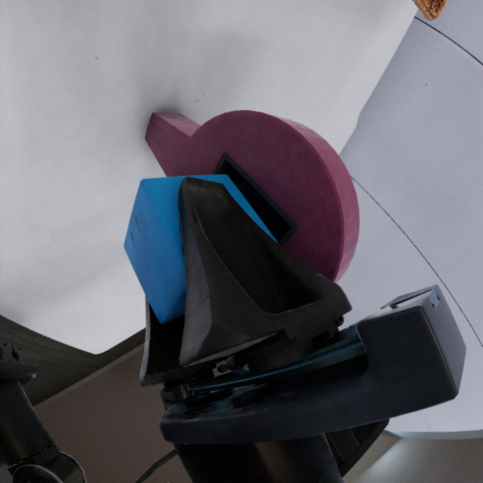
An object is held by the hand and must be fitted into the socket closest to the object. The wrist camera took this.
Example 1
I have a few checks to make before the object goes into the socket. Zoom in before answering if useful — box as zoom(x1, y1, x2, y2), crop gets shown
zoom(70, 70, 360, 360)
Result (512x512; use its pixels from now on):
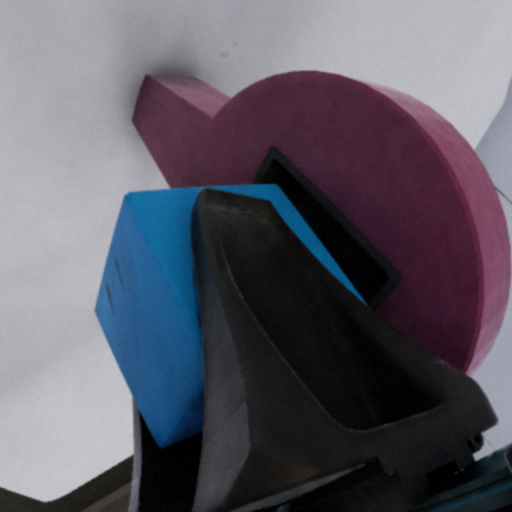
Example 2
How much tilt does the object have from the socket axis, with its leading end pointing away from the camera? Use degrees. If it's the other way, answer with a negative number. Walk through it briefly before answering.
Leading end at (281, 293)
50 mm back along its center line: (138, 332)
If it were straight, that would be at (144, 345)
The difference has a component of 2.0 px away from the camera
At about 1.58 px/mm, that's 2.0 / 1.58 = 1.3 mm
Its tail end leans asin(1.3 / 50) = 1° that way, so its leading end points toward the camera
Answer: -1
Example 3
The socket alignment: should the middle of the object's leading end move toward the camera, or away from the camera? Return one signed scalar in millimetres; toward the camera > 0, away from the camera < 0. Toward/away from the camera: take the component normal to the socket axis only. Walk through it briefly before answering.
Leading end at (281, 293), socket at (288, 273)
Gap along the axis ≈ 3.3 mm
Pushed straight in, it lands at (288, 291)
Its miss has a component of 5.1 px away from the camera
Scale that way ≈ 2.18 px/mm
Offset = 5.1 / 2.18 = 2.3 mm
Answer: 2.3
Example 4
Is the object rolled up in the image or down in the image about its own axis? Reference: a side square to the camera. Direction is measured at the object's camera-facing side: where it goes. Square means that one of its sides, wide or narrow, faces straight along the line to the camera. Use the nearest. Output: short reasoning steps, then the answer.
Across its leading end, its midline runs from (244, 236) to (324, 357)
Square to the camera, that would run from (262, 219) to (301, 367)
So it's rolled about 27° up in the image
Answer: Up
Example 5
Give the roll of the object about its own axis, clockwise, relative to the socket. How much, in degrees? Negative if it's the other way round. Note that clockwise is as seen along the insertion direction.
4
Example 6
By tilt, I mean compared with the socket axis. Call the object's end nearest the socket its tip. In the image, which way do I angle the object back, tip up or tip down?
Tip up
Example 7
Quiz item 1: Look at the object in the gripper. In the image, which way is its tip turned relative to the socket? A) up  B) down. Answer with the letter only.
B
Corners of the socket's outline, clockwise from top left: (273, 156), (390, 277), (302, 380), (217, 272)
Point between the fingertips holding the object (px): (198, 279)
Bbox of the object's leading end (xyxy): [217, 181, 373, 393]
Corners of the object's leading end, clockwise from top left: (277, 181), (373, 310), (286, 393), (217, 281)
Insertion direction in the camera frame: [0.65, -0.27, 0.71]
